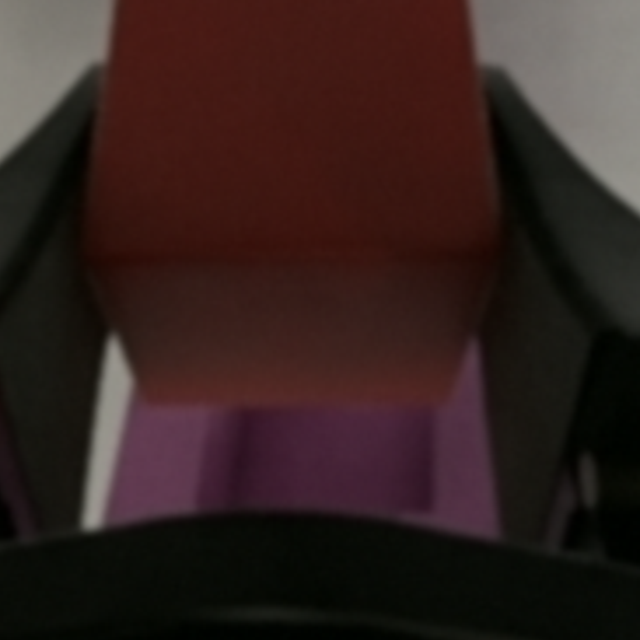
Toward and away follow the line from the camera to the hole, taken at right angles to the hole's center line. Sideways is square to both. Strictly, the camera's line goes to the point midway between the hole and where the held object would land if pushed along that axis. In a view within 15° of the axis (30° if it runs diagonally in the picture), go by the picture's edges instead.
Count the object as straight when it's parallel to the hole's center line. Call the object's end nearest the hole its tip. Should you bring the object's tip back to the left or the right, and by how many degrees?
The right, 10°

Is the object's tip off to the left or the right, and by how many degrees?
The left, 10°

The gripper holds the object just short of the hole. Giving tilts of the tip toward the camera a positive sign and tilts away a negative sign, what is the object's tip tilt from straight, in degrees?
-11°

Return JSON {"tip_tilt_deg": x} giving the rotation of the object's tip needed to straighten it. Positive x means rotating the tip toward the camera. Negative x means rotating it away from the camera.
{"tip_tilt_deg": 11}

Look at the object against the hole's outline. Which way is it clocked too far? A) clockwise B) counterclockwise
B

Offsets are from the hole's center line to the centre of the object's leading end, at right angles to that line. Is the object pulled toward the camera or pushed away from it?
pulled

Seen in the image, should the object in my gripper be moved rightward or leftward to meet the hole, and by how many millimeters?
Leftward, 6 mm
